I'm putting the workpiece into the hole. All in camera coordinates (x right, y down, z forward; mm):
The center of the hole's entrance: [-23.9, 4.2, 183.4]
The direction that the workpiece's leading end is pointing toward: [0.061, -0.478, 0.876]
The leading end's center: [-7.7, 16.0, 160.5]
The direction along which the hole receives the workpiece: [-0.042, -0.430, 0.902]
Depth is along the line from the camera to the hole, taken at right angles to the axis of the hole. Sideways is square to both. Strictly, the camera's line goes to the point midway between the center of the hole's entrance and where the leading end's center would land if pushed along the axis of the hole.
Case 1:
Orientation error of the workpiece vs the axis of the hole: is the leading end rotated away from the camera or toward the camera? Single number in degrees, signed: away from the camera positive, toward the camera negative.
-4
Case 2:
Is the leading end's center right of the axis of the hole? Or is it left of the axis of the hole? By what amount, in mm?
Right, 15.2 mm
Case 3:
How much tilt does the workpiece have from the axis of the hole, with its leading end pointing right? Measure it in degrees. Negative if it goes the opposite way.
6
